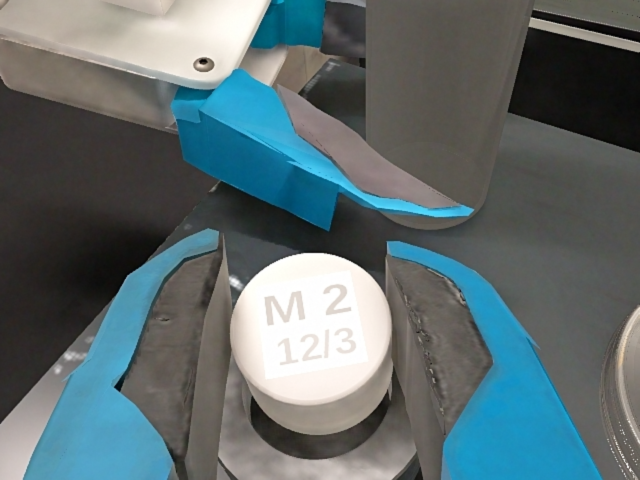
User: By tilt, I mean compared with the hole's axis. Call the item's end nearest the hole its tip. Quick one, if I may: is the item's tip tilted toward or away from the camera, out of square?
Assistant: Away
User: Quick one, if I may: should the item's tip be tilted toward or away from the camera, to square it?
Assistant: Toward
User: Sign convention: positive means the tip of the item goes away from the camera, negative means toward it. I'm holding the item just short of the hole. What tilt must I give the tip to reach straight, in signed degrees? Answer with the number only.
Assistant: -7
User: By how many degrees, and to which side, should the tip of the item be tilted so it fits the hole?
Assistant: 2° to the left
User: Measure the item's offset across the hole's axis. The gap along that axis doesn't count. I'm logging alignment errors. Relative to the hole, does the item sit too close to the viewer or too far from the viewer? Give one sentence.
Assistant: It sits too far from the viewer.
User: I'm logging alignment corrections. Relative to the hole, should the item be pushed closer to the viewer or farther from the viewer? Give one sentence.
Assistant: It should be pushed closer to the viewer.
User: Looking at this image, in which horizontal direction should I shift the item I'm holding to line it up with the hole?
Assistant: To the left.
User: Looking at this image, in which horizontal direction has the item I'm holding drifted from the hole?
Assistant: To the right.
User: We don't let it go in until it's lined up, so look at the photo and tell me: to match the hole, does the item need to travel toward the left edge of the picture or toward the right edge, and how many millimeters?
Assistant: Toward the left edge, 1.8 mm
